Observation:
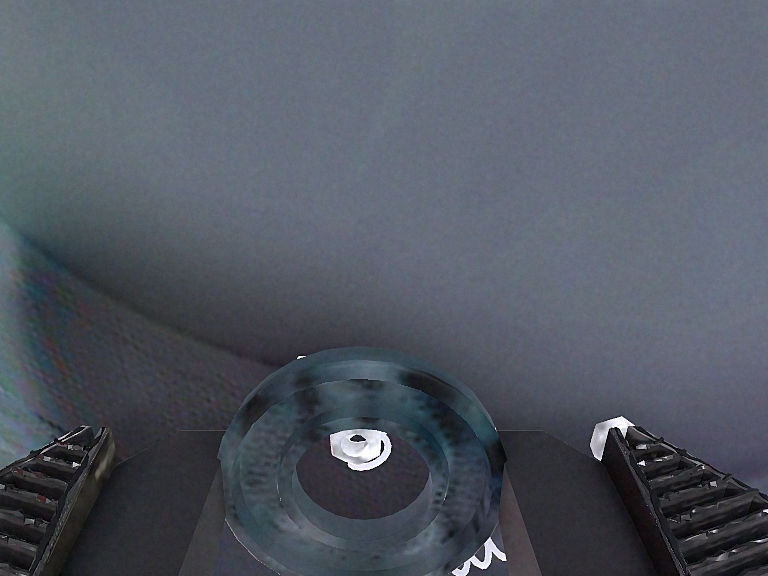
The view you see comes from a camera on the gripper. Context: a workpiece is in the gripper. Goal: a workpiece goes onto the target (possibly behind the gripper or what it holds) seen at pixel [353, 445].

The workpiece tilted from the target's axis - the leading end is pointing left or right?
left

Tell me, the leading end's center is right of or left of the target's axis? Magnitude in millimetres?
2.3 mm right

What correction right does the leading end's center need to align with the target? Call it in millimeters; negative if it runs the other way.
-2.3

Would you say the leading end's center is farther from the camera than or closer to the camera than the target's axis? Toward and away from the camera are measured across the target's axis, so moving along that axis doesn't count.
closer

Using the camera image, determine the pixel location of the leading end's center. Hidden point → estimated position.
[363, 467]

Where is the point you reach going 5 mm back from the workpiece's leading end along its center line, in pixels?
[362, 487]

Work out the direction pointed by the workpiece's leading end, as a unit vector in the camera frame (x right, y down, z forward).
[0.00, -0.39, 0.92]

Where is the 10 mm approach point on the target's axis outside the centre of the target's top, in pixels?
[346, 482]

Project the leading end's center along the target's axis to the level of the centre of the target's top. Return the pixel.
[367, 438]
